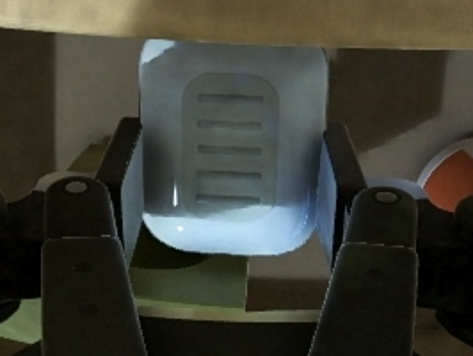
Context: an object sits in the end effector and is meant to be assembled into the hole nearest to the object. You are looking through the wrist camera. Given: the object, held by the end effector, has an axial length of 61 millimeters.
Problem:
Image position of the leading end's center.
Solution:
[228, 251]
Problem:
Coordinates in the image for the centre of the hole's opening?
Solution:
[124, 243]
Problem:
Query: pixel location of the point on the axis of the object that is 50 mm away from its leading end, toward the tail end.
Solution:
[234, 60]
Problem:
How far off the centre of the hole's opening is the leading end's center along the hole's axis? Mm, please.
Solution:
3.8 mm
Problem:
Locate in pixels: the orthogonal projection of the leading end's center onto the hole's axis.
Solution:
[123, 231]
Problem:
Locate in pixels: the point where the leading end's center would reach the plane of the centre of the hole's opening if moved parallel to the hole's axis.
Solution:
[228, 264]
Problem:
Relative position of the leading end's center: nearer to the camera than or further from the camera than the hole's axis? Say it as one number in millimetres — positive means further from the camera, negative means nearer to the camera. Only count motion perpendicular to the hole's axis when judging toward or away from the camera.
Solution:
-9.3
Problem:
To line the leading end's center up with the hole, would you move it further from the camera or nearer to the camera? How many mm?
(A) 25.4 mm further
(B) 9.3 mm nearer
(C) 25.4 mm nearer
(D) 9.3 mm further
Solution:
D
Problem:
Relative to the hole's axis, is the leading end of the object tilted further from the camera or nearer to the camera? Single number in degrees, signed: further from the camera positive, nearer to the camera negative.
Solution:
-4.1
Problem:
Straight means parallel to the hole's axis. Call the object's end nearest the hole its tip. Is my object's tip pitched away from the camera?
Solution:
No.
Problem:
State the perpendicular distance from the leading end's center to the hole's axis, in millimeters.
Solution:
28.9 mm
